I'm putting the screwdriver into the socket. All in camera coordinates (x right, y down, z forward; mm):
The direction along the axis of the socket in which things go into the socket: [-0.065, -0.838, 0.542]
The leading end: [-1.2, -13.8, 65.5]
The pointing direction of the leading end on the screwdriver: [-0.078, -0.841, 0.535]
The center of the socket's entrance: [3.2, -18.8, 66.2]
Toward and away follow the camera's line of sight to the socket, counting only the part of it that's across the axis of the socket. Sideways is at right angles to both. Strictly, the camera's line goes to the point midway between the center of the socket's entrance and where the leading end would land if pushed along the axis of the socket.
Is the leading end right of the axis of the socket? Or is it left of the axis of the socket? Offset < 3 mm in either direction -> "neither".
Left
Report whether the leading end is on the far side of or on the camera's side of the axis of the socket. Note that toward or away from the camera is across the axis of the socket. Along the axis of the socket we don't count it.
Far side
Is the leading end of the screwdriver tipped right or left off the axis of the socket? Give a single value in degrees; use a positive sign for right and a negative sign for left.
-1
